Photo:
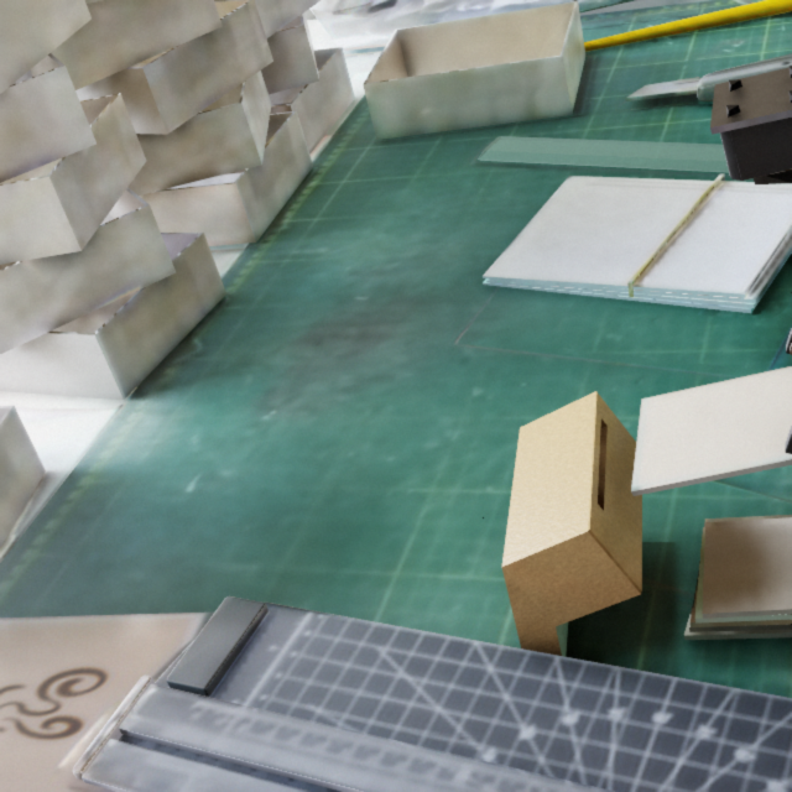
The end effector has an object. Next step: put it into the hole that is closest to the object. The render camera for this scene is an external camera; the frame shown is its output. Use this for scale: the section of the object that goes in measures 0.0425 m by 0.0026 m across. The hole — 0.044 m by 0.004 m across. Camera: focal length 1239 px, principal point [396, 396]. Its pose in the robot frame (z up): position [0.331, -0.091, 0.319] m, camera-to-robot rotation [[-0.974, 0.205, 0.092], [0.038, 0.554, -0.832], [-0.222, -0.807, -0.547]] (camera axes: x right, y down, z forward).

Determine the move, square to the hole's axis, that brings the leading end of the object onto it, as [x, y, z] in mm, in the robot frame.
[2.0, 4.2, 2.3]
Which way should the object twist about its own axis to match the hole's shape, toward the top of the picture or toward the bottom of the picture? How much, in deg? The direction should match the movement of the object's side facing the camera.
5° up
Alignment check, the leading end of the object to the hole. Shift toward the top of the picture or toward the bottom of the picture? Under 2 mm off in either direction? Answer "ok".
ok
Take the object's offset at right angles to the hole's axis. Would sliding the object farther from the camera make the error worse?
Yes
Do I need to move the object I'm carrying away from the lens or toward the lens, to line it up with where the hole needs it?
I need to move it toward the lens.
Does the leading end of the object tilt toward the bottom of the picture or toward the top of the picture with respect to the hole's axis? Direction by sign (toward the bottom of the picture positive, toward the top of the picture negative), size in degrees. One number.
-12
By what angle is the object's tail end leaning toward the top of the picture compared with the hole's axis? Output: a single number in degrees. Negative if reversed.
-12
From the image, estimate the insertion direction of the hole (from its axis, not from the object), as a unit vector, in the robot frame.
[0.89, -0.20, -0.41]
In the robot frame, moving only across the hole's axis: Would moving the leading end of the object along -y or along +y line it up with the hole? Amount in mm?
4 mm +y
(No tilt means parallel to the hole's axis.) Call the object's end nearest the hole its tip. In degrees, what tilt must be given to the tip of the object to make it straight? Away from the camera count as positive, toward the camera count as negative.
+2°
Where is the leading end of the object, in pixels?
[635, 446]
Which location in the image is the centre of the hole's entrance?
[602, 462]
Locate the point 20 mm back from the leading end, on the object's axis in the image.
[694, 434]
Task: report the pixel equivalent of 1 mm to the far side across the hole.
1.1
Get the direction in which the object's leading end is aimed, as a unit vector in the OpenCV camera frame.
[-0.86, 0.22, 0.46]
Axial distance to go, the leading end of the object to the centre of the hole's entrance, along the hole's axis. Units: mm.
11 mm
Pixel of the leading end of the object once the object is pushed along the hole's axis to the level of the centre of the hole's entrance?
[606, 459]
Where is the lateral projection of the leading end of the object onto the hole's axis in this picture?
[631, 449]
